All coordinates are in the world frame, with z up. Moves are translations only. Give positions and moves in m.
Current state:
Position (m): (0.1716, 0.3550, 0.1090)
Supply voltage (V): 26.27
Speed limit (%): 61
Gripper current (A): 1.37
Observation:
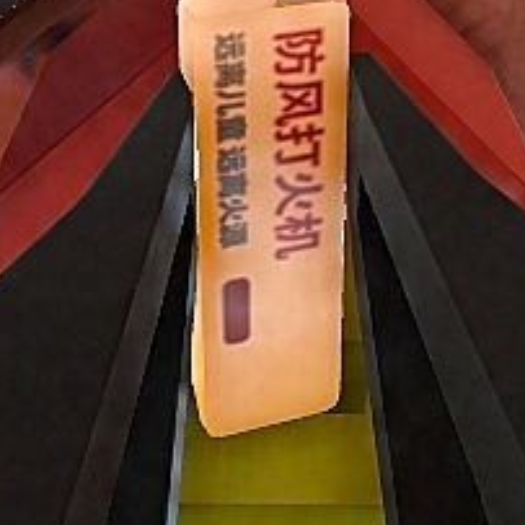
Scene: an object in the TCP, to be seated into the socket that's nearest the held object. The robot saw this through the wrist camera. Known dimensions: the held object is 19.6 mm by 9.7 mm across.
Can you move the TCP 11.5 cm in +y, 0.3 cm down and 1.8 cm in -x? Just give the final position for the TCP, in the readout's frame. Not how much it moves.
(0.1536, 0.4700, 0.1060)
